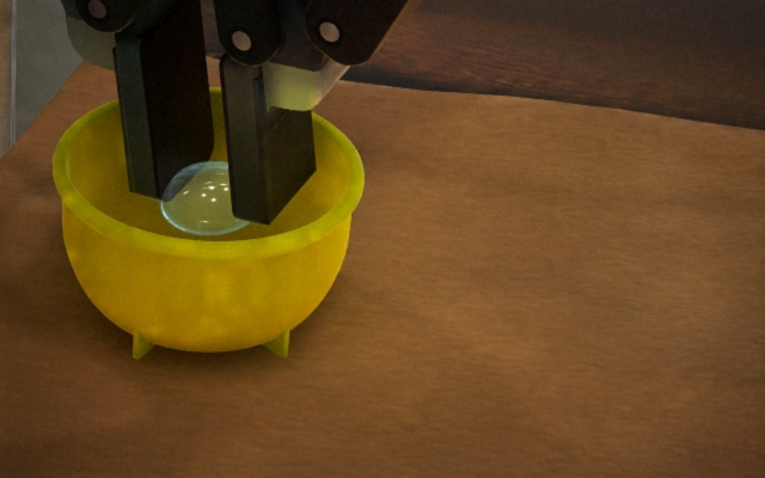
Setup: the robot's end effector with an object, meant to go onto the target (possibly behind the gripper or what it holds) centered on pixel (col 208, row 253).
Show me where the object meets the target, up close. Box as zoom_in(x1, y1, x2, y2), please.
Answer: zoom_in(100, 130, 280, 310)
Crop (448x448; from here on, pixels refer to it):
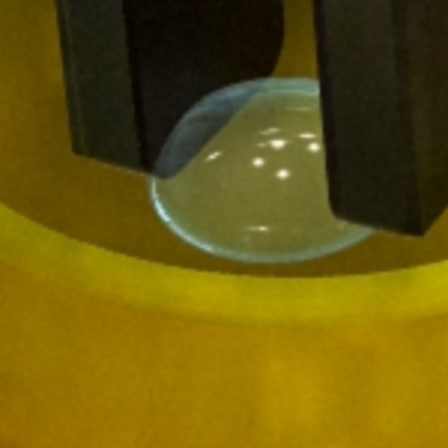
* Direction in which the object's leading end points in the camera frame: [0.05, 0.79, 0.61]
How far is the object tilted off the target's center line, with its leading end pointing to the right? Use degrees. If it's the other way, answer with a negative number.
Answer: +7
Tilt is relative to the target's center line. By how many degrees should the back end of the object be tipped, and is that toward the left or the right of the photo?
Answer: 7°, toward the right.
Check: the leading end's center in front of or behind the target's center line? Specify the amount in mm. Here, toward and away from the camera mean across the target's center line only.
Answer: Behind, 1 mm
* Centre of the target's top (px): x=269, y=308
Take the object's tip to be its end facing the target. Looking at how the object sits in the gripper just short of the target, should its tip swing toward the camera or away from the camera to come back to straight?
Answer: Its tip should swing 5° toward the camera.
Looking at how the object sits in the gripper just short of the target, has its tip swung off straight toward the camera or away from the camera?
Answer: Its tip has swung 5° away from the camera.
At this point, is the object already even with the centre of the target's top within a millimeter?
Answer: No
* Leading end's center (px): x=282, y=199
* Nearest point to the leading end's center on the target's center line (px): x=275, y=204
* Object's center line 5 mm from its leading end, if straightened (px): x=284, y=145
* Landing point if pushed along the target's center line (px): x=276, y=304
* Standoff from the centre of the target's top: 10 mm
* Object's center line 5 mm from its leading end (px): x=276, y=148
